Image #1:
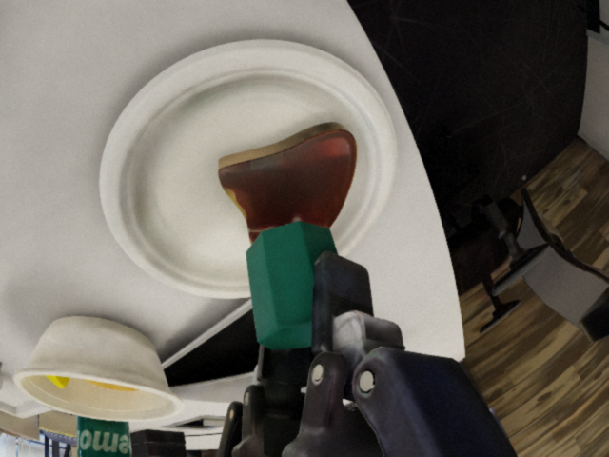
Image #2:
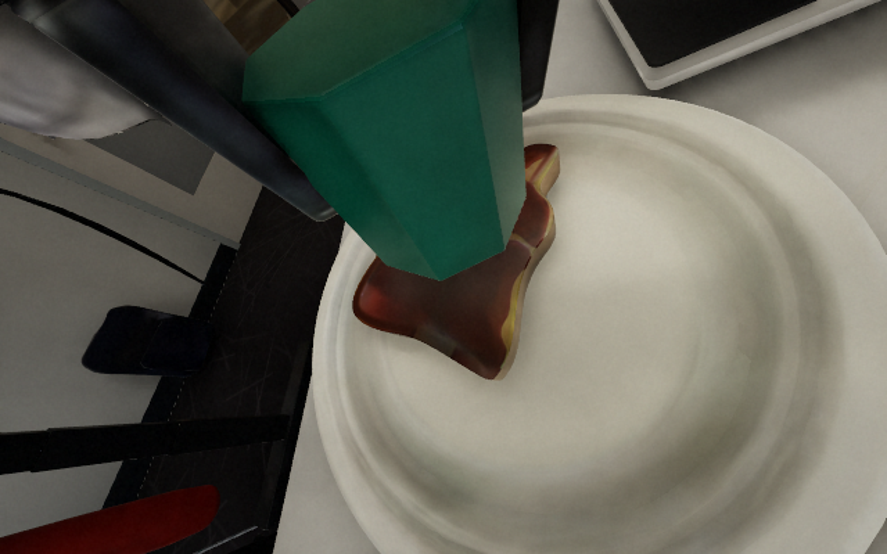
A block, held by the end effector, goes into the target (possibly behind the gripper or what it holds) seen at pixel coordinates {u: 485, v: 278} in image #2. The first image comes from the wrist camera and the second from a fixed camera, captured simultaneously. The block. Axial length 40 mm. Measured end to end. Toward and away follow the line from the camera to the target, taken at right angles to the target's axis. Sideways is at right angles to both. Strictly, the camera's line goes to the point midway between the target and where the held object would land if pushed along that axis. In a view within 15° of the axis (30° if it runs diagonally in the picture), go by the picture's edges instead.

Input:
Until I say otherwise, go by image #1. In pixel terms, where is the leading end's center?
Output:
(290, 249)

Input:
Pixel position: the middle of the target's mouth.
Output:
(262, 208)

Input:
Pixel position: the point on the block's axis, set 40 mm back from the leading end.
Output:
(310, 335)

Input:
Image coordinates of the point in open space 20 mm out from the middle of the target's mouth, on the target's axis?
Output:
(270, 237)

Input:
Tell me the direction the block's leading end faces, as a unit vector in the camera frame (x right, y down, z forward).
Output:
[-0.21, -0.79, 0.58]

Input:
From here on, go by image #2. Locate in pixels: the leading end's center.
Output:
(444, 212)

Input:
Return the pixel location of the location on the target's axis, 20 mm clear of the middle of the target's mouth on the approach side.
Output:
(459, 249)

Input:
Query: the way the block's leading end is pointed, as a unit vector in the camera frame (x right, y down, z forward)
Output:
[0.29, 0.46, 0.84]

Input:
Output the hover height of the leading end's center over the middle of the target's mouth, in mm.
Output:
23.2 mm

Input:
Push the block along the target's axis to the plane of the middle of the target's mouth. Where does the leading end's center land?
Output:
(475, 252)

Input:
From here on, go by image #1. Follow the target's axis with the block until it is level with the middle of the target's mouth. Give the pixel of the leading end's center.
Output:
(278, 215)

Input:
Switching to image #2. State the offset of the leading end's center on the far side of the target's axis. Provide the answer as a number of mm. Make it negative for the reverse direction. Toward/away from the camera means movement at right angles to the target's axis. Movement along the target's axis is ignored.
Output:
9.8

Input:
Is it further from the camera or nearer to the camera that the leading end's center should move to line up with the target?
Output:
Nearer

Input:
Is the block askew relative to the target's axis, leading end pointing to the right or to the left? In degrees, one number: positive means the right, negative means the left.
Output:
-10.5

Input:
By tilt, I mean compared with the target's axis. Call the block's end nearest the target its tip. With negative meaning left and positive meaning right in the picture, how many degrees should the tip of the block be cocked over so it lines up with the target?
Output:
10.5°
